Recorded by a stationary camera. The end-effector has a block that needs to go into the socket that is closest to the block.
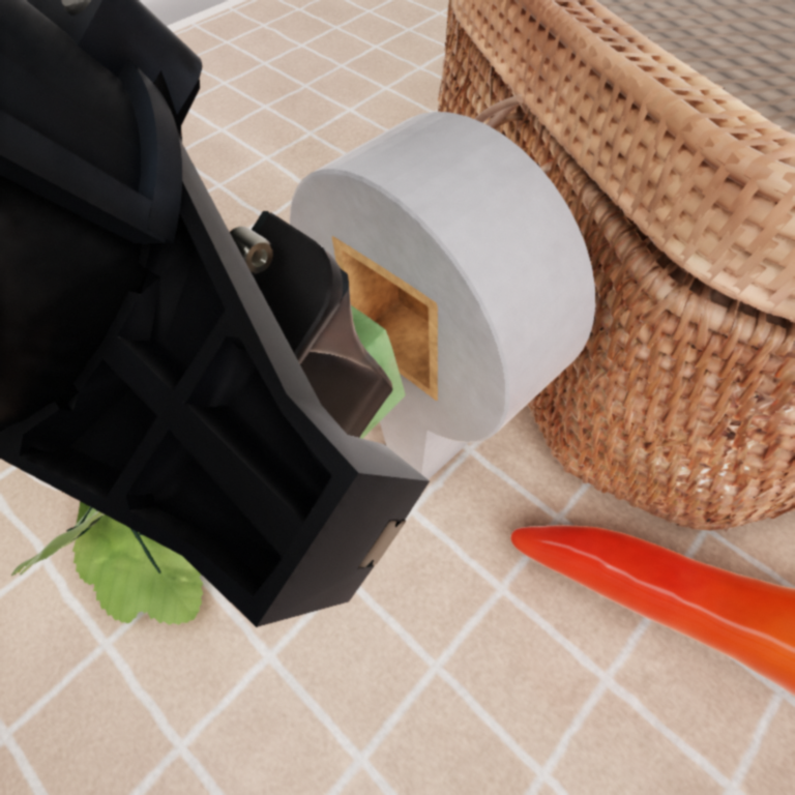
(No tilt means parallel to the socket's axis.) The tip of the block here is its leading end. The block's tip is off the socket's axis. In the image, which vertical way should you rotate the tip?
Down
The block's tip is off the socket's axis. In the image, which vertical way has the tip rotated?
Up
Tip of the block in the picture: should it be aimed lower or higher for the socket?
lower
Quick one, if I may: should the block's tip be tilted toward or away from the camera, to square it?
Away
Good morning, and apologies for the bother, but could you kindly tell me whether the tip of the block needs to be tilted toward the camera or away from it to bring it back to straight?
Away
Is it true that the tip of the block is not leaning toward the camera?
No
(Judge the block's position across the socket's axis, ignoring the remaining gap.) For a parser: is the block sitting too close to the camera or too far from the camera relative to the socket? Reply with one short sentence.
It is too close to the camera.
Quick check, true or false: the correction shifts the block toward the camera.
False
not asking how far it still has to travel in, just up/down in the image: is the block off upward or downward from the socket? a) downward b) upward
b
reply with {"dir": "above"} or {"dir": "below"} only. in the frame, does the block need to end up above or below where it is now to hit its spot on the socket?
{"dir": "below"}
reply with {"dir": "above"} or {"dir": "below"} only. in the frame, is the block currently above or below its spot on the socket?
{"dir": "above"}
